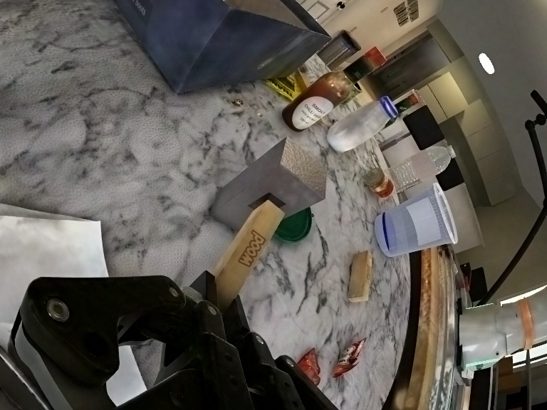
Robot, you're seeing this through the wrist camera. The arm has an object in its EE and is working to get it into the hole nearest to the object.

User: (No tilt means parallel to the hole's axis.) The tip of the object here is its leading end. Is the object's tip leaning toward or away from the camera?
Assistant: It's leaning toward the camera.
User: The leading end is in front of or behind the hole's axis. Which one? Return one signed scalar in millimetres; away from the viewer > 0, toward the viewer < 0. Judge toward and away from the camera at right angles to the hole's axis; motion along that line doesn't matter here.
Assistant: -14.9
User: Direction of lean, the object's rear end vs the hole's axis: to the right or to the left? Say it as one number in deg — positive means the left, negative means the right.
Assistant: 16
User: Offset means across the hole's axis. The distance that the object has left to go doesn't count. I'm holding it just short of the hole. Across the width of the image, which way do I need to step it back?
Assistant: To the left.
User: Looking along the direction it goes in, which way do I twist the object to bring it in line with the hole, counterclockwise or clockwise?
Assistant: Twist it 9° clockwise.
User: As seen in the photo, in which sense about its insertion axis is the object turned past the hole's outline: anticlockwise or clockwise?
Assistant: anticlockwise
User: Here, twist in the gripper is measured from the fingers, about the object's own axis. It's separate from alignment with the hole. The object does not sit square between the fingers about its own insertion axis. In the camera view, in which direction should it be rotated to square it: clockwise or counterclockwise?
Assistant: Clockwise
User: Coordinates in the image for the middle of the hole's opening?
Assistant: [266, 204]
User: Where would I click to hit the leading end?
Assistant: [268, 211]
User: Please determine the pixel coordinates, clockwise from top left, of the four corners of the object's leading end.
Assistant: [252, 210], [268, 199], [285, 213], [268, 223]
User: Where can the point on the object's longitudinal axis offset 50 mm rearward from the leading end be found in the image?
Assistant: [229, 273]
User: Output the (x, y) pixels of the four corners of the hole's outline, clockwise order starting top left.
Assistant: [247, 205], [269, 192], [286, 204], [263, 216]
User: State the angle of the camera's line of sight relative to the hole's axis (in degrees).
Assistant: 54°
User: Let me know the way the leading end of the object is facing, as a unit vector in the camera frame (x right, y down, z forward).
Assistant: [0.45, -0.72, 0.53]
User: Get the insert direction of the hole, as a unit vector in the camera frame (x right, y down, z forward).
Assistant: [0.18, -0.79, 0.59]
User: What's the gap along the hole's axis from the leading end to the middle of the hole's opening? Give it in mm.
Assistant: 16.0 mm
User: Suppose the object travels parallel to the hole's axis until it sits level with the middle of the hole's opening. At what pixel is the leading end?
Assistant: [272, 194]
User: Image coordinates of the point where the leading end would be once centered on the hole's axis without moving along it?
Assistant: [261, 222]
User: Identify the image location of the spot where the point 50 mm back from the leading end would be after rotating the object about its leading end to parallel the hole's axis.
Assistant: [251, 280]
